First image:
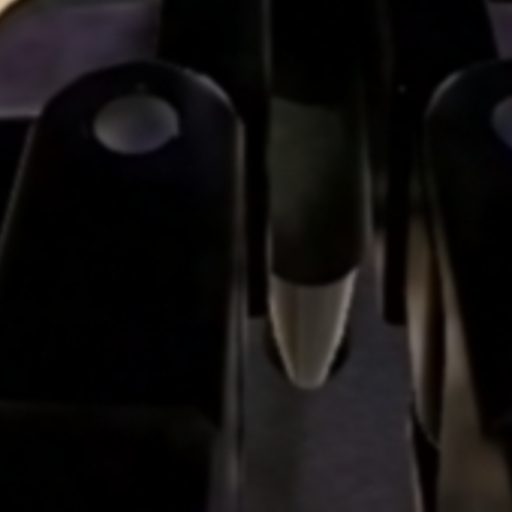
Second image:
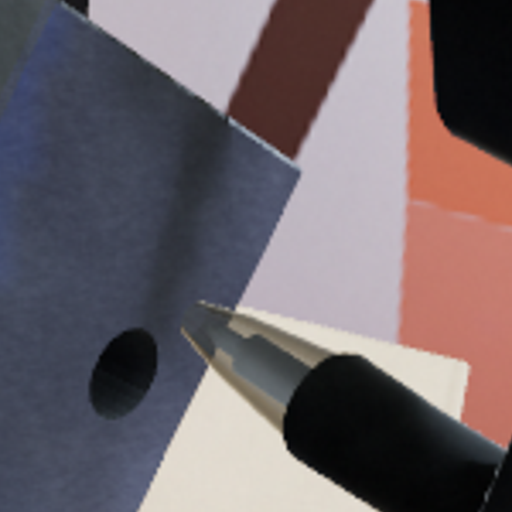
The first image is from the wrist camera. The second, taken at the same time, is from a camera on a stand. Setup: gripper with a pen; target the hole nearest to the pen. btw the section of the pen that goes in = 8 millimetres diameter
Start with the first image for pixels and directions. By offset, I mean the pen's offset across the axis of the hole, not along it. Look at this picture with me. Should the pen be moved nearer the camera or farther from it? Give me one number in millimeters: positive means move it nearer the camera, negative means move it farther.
-8.4 mm

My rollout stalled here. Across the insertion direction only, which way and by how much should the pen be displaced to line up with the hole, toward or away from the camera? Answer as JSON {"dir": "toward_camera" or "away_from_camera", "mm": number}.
{"dir": "away_from_camera", "mm": 8.4}

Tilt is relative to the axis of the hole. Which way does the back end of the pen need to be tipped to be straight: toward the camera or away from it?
The back end needs to be tipped toward the camera.

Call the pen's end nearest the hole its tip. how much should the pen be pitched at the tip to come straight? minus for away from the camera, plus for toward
-8°
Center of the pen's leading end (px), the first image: (307, 373)
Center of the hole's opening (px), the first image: (307, 337)
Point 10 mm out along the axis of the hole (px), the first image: (308, 278)
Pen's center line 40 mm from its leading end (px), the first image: (312, 46)
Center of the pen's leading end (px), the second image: (193, 317)
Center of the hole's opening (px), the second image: (124, 374)
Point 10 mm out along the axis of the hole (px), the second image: (197, 410)
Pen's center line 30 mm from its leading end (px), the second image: (427, 471)
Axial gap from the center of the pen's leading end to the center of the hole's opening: 7.0 mm
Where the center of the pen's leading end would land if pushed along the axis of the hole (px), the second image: (141, 294)
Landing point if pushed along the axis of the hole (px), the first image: (306, 414)

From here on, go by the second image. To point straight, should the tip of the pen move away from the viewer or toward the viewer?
away
